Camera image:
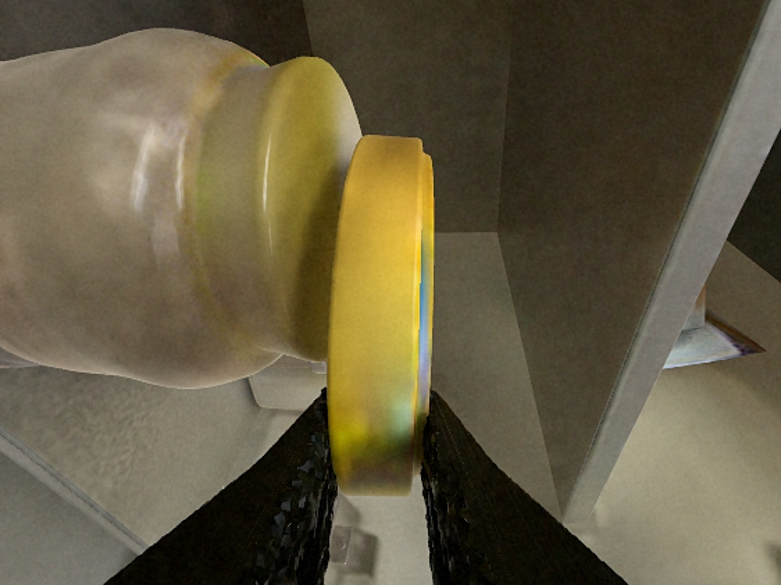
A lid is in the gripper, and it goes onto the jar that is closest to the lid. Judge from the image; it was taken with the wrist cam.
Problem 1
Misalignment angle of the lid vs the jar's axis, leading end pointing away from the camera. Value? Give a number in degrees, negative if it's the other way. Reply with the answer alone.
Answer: -6
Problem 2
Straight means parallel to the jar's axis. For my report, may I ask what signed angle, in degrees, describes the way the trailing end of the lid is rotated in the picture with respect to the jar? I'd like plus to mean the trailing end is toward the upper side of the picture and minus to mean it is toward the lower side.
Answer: -2°
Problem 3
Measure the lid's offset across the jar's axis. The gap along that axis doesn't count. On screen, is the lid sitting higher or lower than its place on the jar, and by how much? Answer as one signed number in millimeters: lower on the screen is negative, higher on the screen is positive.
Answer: -34 mm
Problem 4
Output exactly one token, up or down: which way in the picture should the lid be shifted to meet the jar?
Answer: up
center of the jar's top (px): (342, 211)
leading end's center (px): (365, 301)
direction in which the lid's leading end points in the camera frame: [-0.99, -0.03, 0.10]
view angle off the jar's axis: 72°
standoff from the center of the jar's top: 0.009 m
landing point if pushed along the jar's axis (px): (342, 301)
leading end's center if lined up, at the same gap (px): (365, 210)
